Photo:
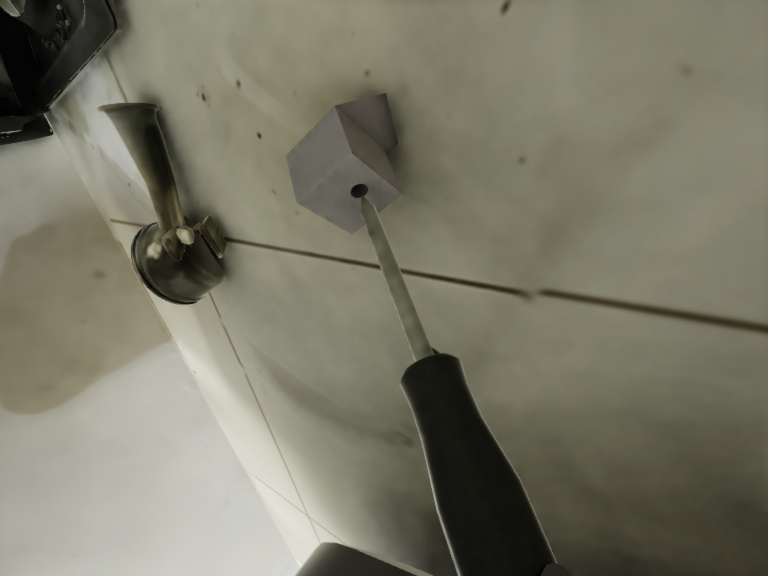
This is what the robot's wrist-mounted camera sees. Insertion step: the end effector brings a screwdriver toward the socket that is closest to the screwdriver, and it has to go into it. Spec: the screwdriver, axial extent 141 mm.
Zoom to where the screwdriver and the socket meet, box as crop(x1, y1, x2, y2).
crop(320, 140, 440, 260)
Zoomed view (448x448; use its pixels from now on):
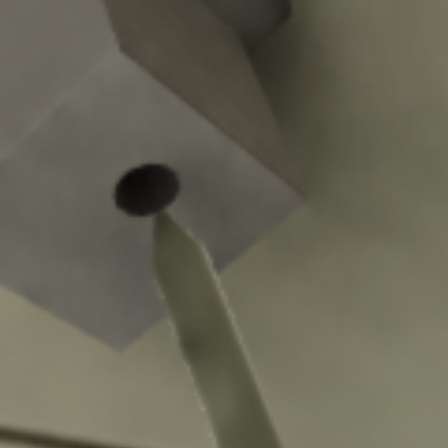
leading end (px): (161, 214)
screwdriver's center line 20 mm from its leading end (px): (225, 382)
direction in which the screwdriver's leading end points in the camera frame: [-0.29, -0.81, 0.52]
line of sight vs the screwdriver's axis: 46°
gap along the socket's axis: 6.7 mm
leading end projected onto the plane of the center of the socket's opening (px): (142, 163)

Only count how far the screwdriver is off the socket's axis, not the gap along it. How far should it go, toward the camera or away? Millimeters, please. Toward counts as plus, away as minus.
-3.3 mm
